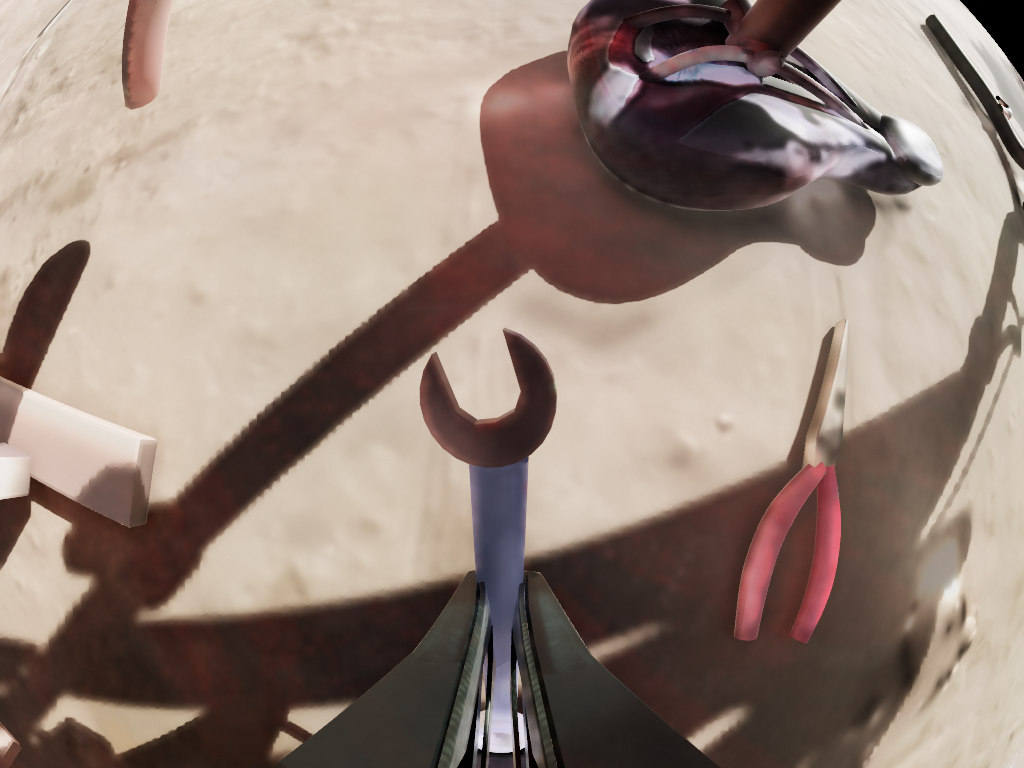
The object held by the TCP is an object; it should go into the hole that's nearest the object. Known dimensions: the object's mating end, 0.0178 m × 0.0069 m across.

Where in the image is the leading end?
(500, 744)

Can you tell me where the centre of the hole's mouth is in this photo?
(499, 743)

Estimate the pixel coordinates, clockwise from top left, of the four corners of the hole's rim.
(468, 731), (528, 732), (530, 754), (467, 753)

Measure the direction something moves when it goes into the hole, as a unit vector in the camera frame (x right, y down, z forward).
[-0.12, 0.93, 0.35]

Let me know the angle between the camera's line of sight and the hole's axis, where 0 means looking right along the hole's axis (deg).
25.9

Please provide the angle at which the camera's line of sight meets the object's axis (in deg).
25.8

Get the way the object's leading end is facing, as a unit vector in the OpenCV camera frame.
[0.00, 0.94, 0.34]

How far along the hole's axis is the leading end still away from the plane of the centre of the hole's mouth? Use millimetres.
3.4 mm

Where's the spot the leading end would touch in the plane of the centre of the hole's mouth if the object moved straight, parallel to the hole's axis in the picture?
(499, 748)

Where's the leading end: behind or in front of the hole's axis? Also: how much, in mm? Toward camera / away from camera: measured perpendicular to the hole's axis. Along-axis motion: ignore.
1.8 mm in front

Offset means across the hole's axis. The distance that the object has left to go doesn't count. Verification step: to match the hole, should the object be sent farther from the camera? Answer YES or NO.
YES

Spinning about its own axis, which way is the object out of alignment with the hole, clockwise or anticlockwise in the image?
It's out clockwise.

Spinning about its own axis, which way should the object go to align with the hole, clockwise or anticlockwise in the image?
It should go anticlockwise.

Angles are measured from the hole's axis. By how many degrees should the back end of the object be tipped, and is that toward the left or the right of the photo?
6.7°, toward the right.
